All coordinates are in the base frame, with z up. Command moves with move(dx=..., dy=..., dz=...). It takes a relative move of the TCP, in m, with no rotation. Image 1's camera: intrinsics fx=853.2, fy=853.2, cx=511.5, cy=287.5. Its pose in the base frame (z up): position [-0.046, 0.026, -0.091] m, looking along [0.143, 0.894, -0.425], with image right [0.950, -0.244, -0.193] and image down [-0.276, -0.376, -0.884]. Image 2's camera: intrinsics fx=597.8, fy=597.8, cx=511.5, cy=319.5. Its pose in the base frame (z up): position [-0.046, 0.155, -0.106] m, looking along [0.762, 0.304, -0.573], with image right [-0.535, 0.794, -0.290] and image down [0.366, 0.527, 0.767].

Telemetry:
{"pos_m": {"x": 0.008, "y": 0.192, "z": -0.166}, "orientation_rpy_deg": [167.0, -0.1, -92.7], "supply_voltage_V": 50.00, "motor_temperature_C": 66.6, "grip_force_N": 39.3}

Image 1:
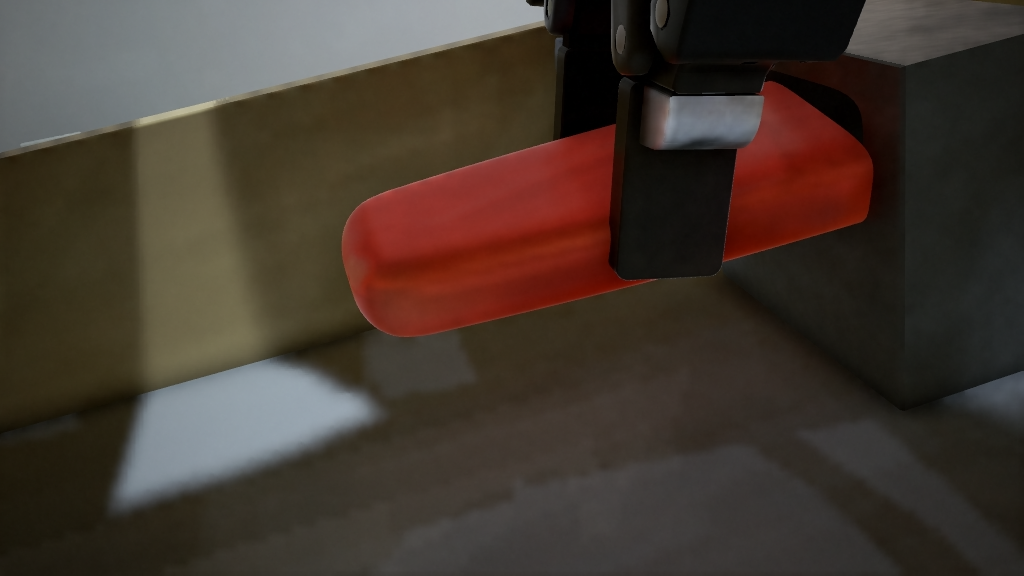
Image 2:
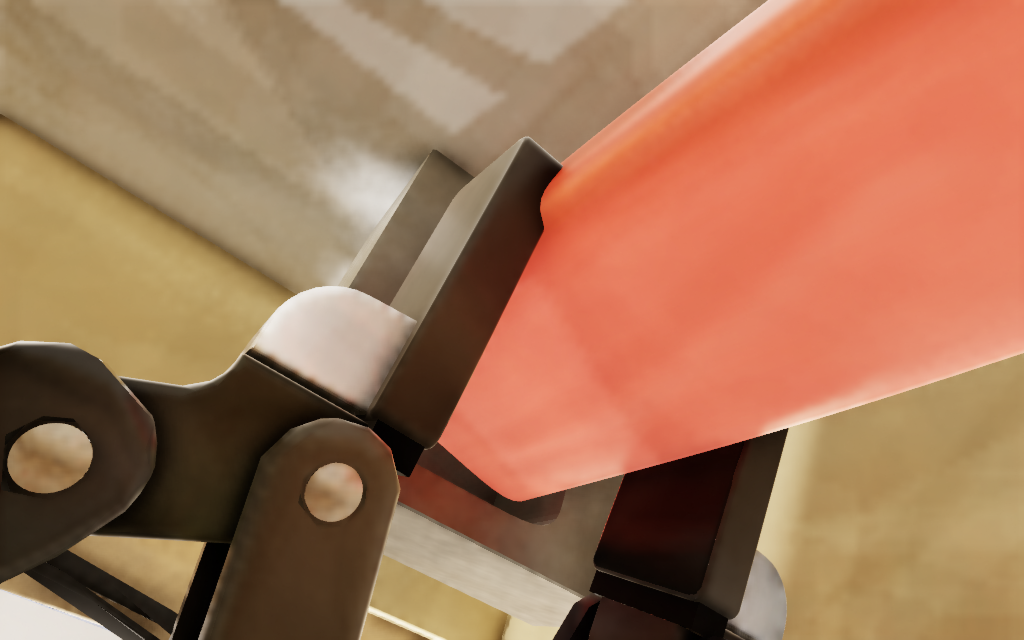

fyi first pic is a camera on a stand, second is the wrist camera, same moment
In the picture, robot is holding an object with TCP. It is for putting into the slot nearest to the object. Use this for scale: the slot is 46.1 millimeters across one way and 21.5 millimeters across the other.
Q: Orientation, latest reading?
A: [167.0, -0.1, -92.7]
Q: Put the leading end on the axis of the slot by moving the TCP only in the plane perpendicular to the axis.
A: move(dx=0.000, dy=0.005, dz=0.004)
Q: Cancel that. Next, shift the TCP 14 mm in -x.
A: move(dx=-0.014, dy=0.000, dz=0.000)
